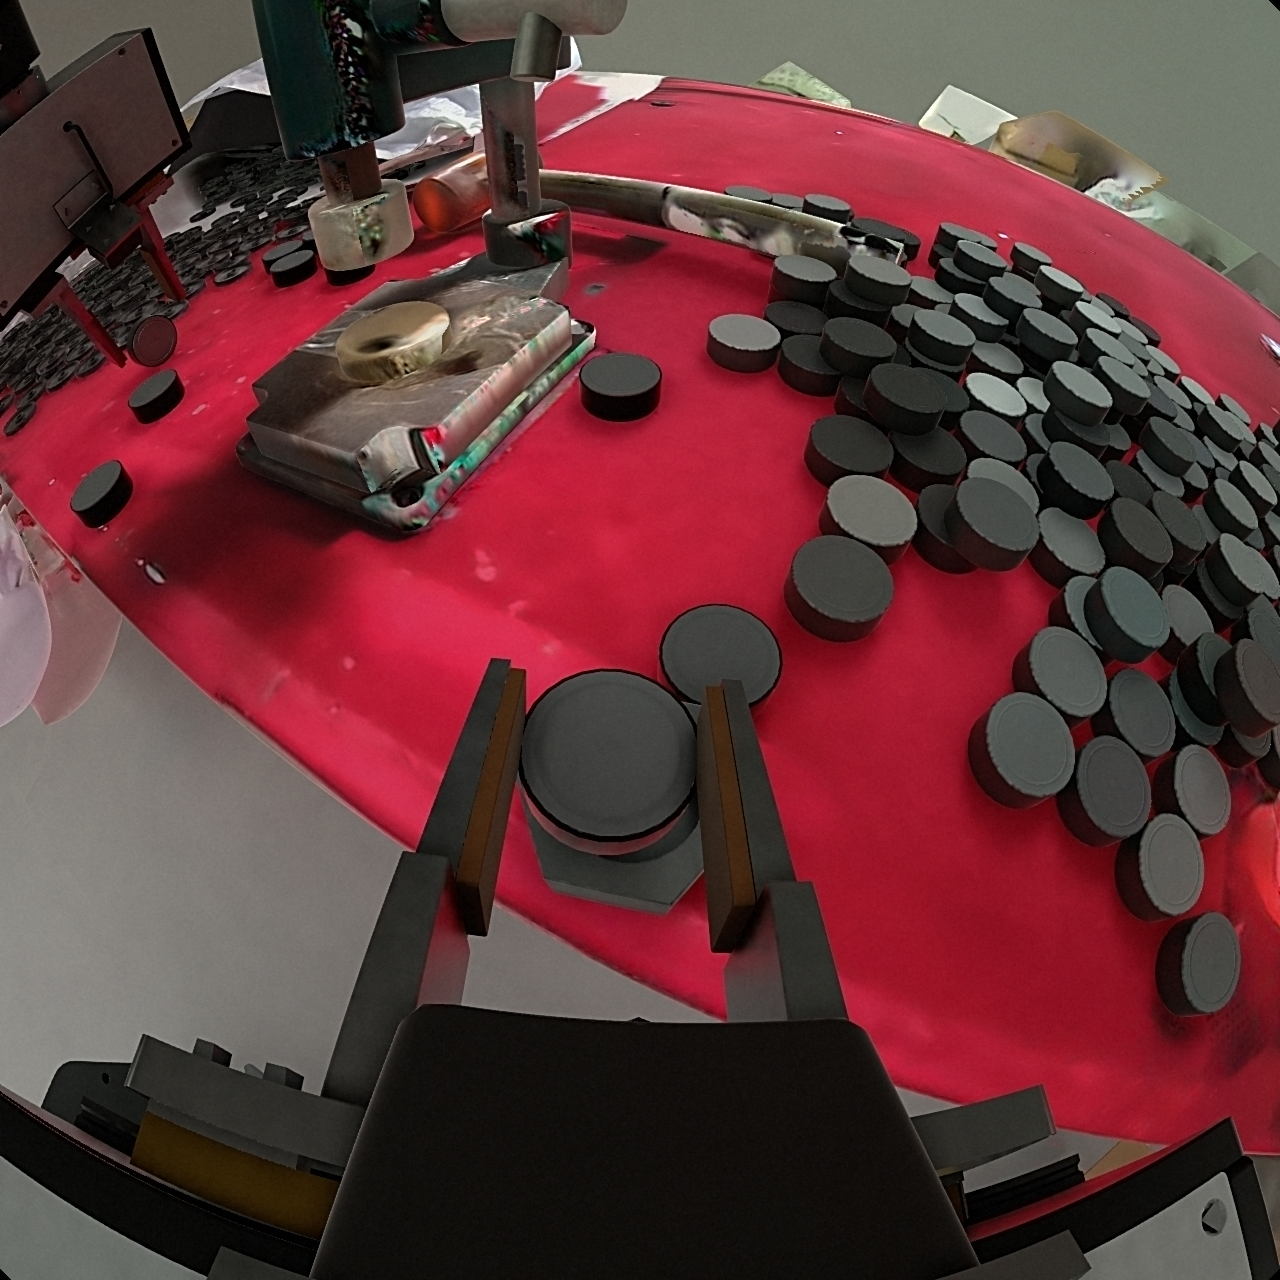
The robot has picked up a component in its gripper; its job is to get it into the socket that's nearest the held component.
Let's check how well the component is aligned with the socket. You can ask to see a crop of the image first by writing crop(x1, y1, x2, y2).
crop(430, 650, 780, 1000)
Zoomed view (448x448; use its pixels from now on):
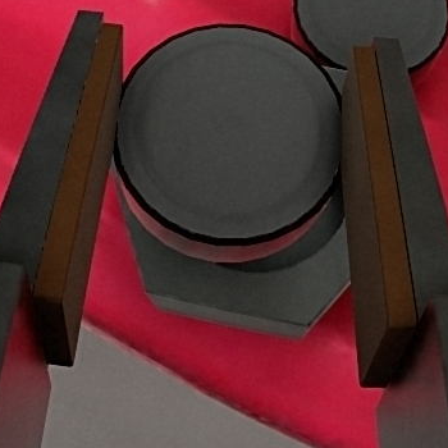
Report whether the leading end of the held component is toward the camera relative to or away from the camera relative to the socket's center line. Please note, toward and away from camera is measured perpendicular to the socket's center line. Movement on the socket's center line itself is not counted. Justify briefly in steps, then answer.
Bottom at (226, 158), socket at (256, 177)
Gap along the axis ≈ 18.6 mm
Pushed straight in, it lands at (228, 191)
Its miss has a component of 13.9 px toward the camera
Scale that way ≈ 5.21 px/mm
Offset = 13.9 / 5.21 = 2.7 mm
Final answer: Toward
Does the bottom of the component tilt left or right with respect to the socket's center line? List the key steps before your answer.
Bottom at (226, 158)
10 mm back along its center line: (229, 137)
If it were straight, that would be at (224, 137)
The difference has a component of 5.1 px right
At about 6.76 px/mm, that's 5.1 / 6.76 = 0.8 mm
Its top leans asin(0.8 / 10) = 5° that way, so its bottom points left
Final answer: Left
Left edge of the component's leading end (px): (118, 157)
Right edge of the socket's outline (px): (352, 174)
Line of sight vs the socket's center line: 18°
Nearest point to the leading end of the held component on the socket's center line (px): (257, 142)
